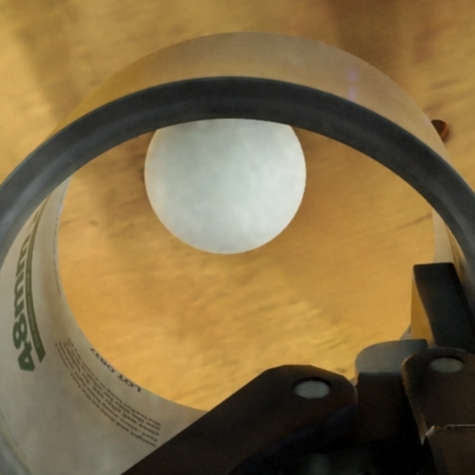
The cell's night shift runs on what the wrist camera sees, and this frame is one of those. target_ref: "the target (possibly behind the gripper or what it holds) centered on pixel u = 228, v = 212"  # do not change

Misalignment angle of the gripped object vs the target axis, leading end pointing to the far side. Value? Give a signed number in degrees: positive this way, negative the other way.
+12
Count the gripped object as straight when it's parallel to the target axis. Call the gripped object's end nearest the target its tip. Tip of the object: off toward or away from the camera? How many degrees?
Away, 12°
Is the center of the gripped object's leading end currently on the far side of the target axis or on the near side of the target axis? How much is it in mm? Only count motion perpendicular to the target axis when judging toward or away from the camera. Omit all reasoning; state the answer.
Near side, 5 mm
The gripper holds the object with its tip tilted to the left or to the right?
The tip is tilted to the right.
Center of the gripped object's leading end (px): (244, 247)
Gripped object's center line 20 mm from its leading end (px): (238, 284)
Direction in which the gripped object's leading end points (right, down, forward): [-0.03, -0.35, 0.94]
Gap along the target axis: 24 mm
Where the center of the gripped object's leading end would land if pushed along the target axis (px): (238, 192)
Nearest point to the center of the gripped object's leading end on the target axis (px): (232, 269)
